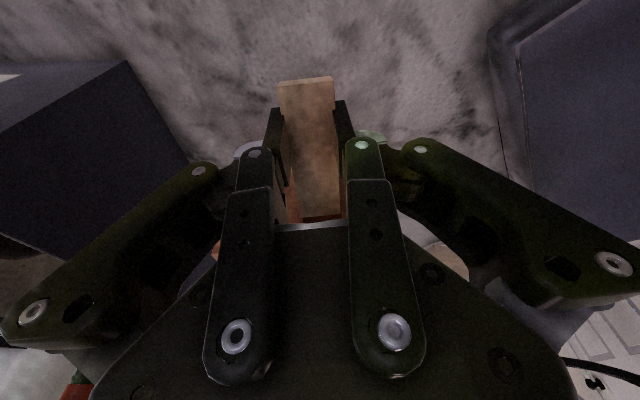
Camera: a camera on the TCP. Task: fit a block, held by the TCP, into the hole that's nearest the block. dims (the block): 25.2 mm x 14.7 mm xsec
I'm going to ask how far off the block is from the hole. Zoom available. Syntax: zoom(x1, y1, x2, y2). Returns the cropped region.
zoom(220, 40, 430, 250)
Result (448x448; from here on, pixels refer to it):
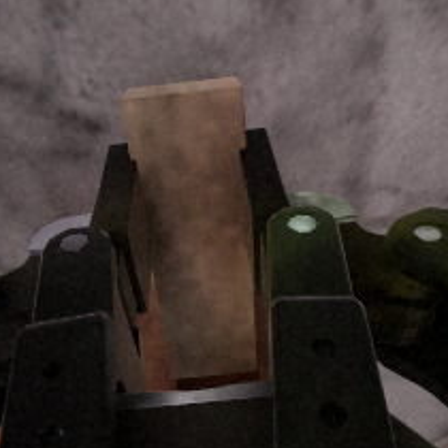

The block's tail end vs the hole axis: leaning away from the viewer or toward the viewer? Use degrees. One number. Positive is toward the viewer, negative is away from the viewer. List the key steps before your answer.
Leading end at [213, 360]
50 mm back along its center line: [195, 202]
If it were straight, that would be at [197, 225]
The difference has a component of 26.8 px away from the viewer
At about 2.43 px/mm, that's 26.8 / 2.43 = 11.0 mm
Its tail end leans asin(11.0 / 50) = 13° that way, so its leading end points toward the viewer
Answer: -13

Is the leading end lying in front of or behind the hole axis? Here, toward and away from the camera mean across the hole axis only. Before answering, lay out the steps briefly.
Leading end at [213, 360], hole at [216, 372]
Gap along the axis ≈ 3.8 mm
Pushed straight in, it lands at [214, 368]
Its miss has a component of 4.4 px away from the viewer
Scale that way ≈ 2.54 px/mm
Offset = 4.4 / 2.54 = 1.7 mm
Answer: behind

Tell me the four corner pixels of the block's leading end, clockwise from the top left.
[173, 350], [251, 342], [257, 371], [172, 380]

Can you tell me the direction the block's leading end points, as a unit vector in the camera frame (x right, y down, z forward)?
[0.09, 0.80, 0.59]
